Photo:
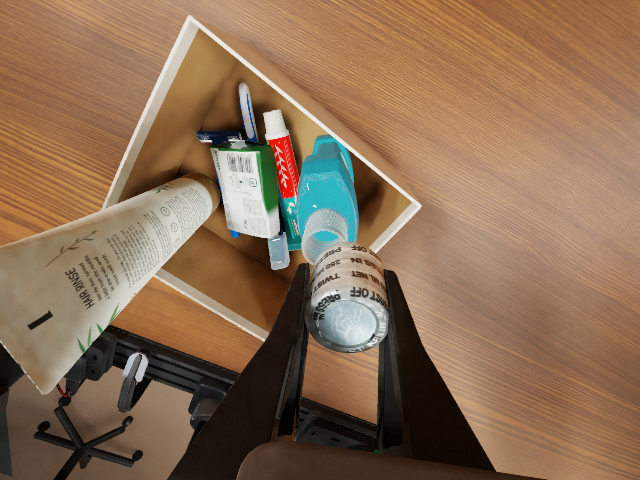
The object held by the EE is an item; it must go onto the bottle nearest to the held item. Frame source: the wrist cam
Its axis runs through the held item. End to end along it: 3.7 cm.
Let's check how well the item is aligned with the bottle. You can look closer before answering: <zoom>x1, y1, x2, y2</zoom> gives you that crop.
<zoom>280, 210, 420, 350</zoom>
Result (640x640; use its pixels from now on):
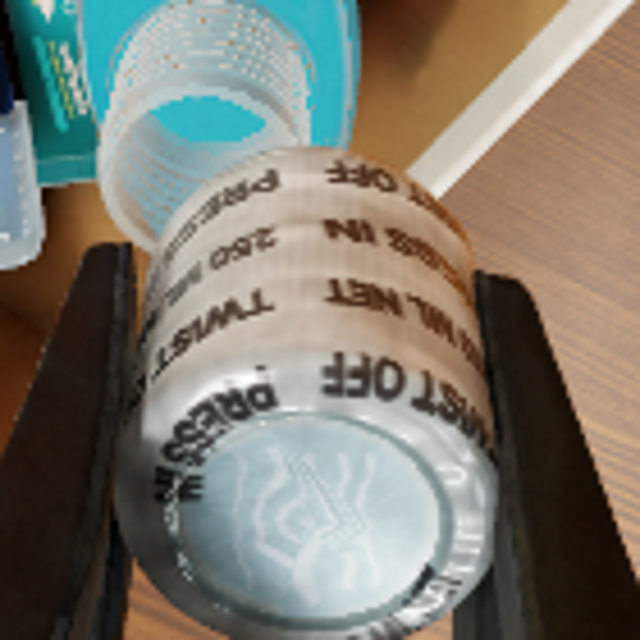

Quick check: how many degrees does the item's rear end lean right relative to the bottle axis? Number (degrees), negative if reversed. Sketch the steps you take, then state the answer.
Leading end at (311, 273)
30 mm back along its center line: (306, 469)
If it were straight, that would be at (317, 467)
The difference has a component of 10.1 px left
At about 12.11 px/mm, that's 10.1 / 12.11 = 0.8 mm
Its rear end leans asin(0.8 / 30) = 2° that way, so its leading end points right
=> -2

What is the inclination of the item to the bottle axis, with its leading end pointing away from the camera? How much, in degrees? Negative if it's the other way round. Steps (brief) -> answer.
Leading end at (311, 273)
30 mm back along its center line: (306, 469)
If it were straight, that would be at (317, 467)
The difference has a component of 2.3 px away from the camera
At about 9.47 px/mm, that's 2.3 / 9.47 = 0.2 mm
Its rear end leans asin(0.2 / 30) = 0° that way
=> 0
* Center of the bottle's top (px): (201, 179)
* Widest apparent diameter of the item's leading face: 305 px
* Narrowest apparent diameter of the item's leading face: 255 px
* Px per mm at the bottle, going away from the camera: 7.7
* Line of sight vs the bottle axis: 29°
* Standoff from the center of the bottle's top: 16.9 mm
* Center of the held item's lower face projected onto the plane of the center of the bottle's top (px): (309, 192)
